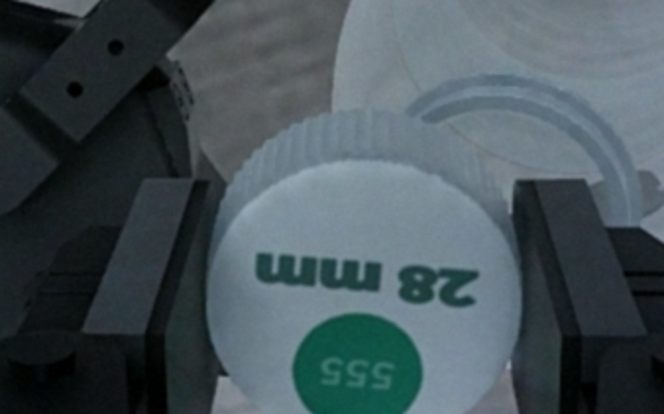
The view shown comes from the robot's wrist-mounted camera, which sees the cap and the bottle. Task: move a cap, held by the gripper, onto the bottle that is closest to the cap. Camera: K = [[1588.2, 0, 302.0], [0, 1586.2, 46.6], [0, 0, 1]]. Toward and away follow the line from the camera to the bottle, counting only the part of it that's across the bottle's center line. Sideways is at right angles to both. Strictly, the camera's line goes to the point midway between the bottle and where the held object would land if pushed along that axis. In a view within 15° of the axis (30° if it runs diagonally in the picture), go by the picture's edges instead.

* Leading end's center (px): (363,250)
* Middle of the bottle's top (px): (484,259)
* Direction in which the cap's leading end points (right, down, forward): [0.03, -0.26, 0.96]
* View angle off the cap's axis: 23°
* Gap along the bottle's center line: 11.3 mm
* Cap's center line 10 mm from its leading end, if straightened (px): (342,291)
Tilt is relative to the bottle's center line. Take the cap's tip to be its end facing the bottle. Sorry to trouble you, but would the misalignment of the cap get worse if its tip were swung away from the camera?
Yes
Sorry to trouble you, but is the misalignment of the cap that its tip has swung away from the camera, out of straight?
Yes
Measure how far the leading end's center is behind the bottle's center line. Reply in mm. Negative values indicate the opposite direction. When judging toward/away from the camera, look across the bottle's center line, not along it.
-0.5
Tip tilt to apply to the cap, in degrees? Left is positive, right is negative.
-11°
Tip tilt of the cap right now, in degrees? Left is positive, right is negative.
+11°
